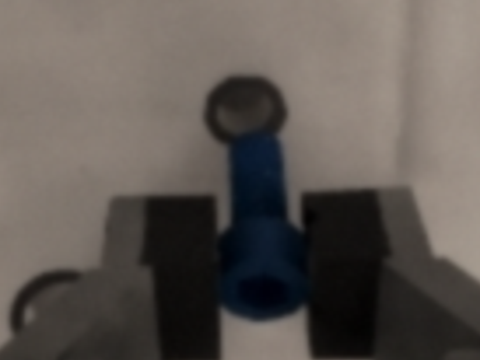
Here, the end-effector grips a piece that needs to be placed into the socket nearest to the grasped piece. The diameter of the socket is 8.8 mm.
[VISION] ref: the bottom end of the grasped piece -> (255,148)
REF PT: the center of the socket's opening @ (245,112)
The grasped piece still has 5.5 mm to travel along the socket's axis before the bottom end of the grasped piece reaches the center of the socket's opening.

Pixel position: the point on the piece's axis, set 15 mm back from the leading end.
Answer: (258,218)

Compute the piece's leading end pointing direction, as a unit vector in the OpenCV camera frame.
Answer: [0.03, -0.70, 0.71]

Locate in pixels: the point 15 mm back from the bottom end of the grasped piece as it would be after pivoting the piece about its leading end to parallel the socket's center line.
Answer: (267,196)

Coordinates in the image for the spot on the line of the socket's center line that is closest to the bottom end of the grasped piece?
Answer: (248,127)

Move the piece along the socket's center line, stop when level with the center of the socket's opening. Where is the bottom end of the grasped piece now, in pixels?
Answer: (251,132)

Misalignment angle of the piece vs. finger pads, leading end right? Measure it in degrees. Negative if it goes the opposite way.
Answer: 1

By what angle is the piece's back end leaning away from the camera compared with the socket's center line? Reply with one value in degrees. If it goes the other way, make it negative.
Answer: 13

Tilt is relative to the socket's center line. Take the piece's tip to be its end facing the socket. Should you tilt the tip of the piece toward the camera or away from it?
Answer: away

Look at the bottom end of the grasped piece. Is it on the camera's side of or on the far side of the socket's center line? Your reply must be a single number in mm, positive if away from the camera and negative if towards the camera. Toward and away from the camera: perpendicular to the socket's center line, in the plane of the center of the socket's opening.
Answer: 3.7

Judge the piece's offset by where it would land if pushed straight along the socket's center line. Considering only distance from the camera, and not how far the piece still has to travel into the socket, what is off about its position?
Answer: It is too far from the camera

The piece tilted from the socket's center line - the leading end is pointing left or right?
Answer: Right
